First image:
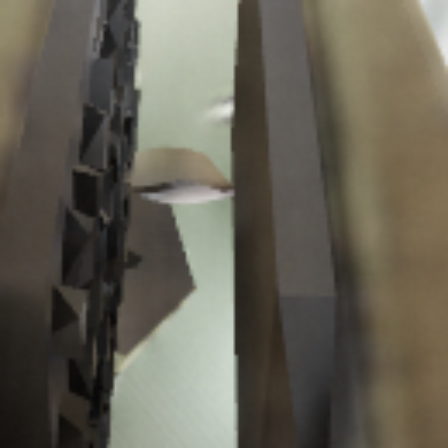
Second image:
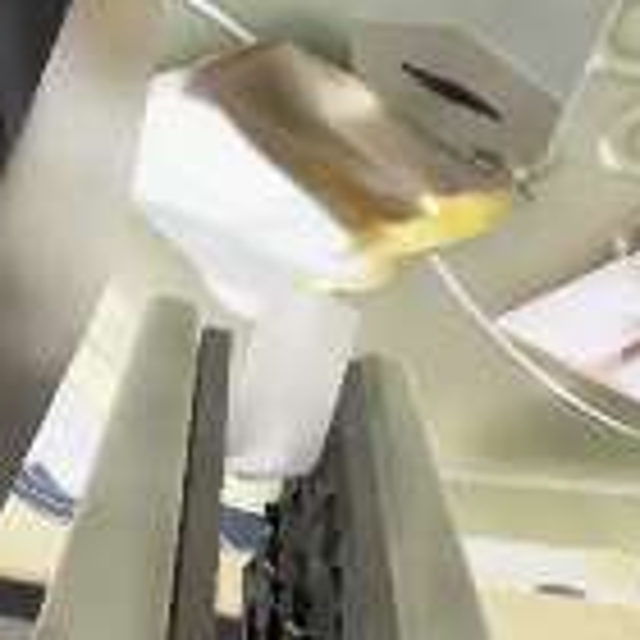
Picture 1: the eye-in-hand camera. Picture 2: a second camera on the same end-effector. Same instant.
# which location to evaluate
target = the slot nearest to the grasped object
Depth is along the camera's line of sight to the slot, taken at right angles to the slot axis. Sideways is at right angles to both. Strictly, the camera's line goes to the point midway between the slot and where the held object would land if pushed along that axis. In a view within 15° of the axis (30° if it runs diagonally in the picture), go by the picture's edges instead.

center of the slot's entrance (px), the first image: [98, 258]
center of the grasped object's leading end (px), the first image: [159, 158]
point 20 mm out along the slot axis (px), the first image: [141, 183]
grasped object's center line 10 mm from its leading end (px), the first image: [175, 178]
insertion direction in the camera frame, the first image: [-0.25, 0.42, 0.87]
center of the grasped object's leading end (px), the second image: [318, 291]
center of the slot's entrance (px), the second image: [451, 92]
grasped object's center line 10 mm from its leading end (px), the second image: [284, 399]
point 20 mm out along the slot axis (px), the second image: [331, 342]
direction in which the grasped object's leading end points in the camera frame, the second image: [0.25, -0.82, 0.51]
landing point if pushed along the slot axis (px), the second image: [413, 93]
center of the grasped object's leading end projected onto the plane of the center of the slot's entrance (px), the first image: [121, 223]

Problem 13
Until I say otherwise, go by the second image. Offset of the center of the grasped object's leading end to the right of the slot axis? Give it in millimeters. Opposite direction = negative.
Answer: -2

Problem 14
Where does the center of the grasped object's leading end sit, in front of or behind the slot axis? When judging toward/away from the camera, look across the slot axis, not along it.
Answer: behind

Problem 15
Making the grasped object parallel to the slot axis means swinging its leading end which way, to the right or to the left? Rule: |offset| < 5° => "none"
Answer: right

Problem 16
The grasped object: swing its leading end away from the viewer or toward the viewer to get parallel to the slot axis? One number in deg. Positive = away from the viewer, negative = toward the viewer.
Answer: -29

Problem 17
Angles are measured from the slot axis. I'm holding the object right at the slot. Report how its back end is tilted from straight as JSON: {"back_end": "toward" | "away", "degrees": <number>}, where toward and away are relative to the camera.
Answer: {"back_end": "toward", "degrees": 29}
